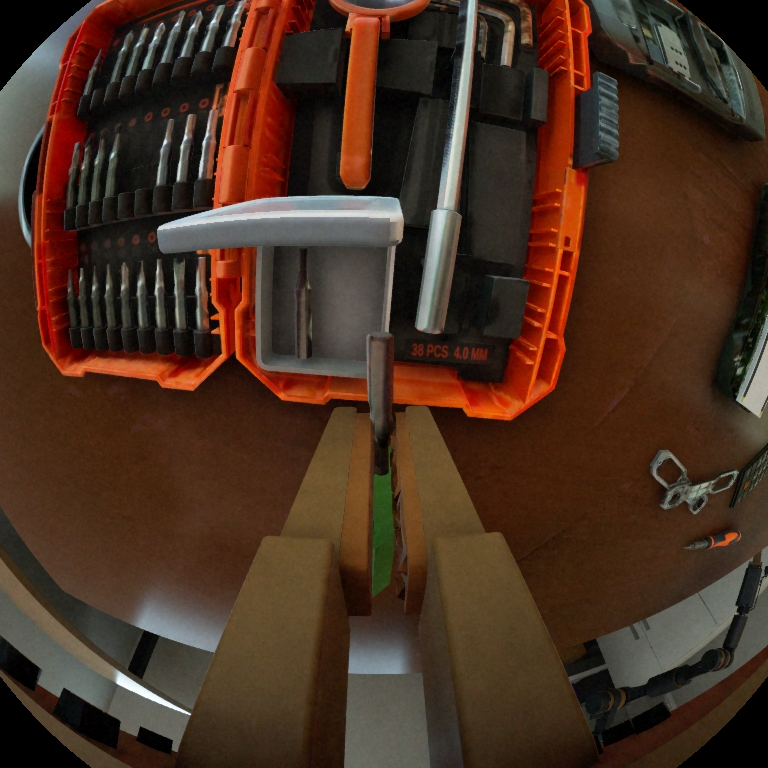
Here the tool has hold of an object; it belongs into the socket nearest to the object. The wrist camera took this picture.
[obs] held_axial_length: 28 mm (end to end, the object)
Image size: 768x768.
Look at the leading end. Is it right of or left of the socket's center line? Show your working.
Leading end at [381, 472], socket at [367, 527]
Gap along the axis ≈ 21.1 mm
Pushed straight in, it lands at [376, 539]
Its miss has a component of 9.8 px right
Scale that way ≈ 4.14 px/mm
Offset = 9.8 / 4.14 = 2.4 mm
Answer: right
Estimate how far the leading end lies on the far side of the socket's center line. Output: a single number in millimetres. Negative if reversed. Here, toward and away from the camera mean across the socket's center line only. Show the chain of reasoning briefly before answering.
Leading end at [381, 472], socket at [367, 527]
Gap along the axis ≈ 21.1 mm
Pushed straight in, it lands at [376, 539]
Its miss has a component of 11.1 px towards the camera
Scale that way ≈ 3.03 px/mm
Offset = 11.1 / 3.03 = 3.7 mm
Answer: -3.7
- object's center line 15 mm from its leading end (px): [380, 405]
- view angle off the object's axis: 52°
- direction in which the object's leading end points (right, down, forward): [0.01, 0.92, 0.39]
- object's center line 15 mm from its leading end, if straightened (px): [386, 405]
